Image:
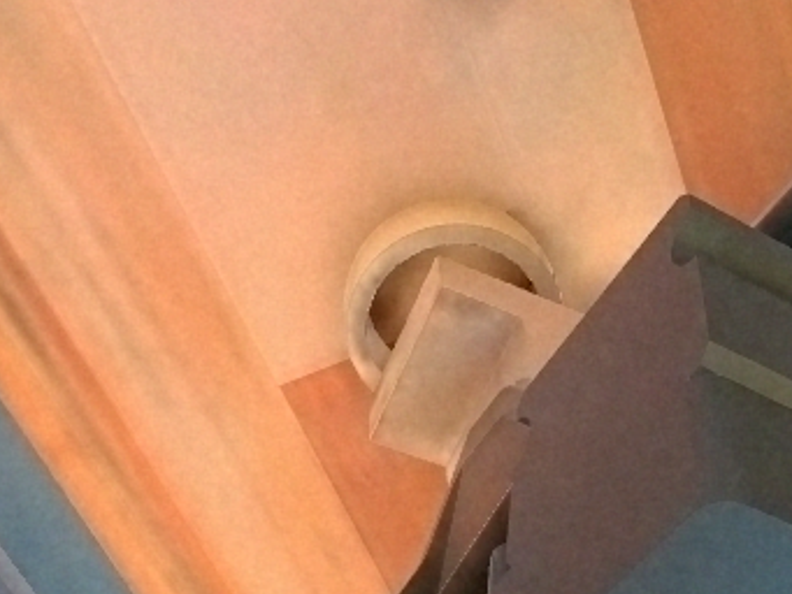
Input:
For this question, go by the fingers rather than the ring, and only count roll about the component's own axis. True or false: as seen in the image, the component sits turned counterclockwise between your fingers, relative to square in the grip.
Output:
True
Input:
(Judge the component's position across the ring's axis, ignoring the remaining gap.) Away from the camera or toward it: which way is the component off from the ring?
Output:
away
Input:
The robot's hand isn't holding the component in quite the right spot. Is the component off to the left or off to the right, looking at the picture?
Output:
It's off to the right.
